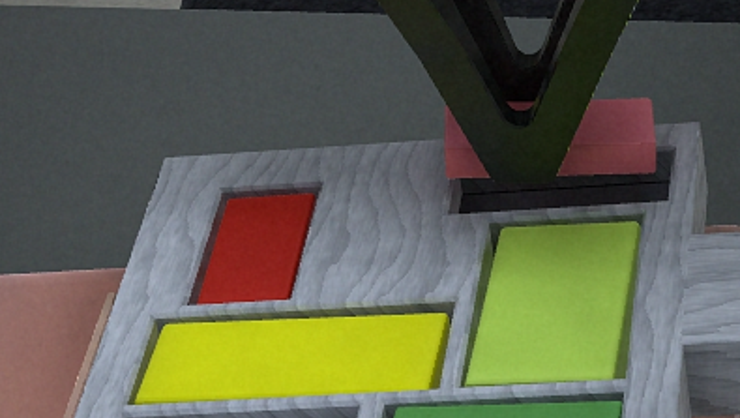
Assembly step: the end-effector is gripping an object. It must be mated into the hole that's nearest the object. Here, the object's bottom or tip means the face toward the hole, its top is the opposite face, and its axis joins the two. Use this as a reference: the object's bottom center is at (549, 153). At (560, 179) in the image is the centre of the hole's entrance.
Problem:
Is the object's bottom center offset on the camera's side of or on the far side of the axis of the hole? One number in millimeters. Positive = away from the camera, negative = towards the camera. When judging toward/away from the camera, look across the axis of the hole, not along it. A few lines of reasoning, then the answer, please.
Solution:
Bottom at (549, 153), hole at (560, 179)
Gap along the axis ≈ 3.5 mm
Pushed straight in, it lands at (551, 168)
Its miss has a component of 12.4 px away from the camera
Scale that way ≈ 2.37 px/mm
Offset = 12.4 / 2.37 = 5.2 mm
=> 5.2
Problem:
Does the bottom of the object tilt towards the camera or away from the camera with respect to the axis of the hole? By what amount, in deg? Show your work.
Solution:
If it were straight, the object would be seen about 61° from end-on
It's seen about 60° from end-on
Its top leans 61 - 60 = 1° towards the camera, so its bottom points away from the camera
=> away, 1°
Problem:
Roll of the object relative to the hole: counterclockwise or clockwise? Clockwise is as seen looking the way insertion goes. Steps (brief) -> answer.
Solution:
Across its bottom, its midline runs from (445, 156) to (654, 151)
Matched to the hole, that would run from (446, 151) to (654, 156)
So it's rolled about 6° counterclockwise
=> counterclockwise
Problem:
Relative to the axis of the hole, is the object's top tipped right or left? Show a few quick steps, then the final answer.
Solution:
Bottom at (549, 153)
10 mm back along its center line: (548, 111)
If it were straight, that would be at (544, 111)
The difference has a component of 4.8 px right
At about 4.87 px/mm, that's 4.8 / 4.87 = 1.0 mm
Its top leans asin(1.0 / 10) = 6° that way, so its bottom points left
=> right
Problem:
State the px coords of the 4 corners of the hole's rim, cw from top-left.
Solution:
(455, 160), (674, 146), (669, 200), (444, 214)
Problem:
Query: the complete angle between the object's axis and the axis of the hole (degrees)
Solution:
6°
